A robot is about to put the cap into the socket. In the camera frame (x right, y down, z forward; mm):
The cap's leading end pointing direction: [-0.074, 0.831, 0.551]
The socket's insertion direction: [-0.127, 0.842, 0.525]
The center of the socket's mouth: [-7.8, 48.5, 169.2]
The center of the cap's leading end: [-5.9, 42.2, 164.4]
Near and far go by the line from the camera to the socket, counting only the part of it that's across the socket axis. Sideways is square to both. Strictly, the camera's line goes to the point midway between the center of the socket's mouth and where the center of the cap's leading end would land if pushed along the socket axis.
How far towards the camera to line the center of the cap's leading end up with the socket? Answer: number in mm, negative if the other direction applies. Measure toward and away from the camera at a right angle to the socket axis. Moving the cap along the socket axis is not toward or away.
-1
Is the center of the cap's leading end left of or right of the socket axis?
Right
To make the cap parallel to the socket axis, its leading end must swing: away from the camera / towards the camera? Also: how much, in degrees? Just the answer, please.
Towards, 2°
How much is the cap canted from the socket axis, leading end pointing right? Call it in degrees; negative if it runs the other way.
+3
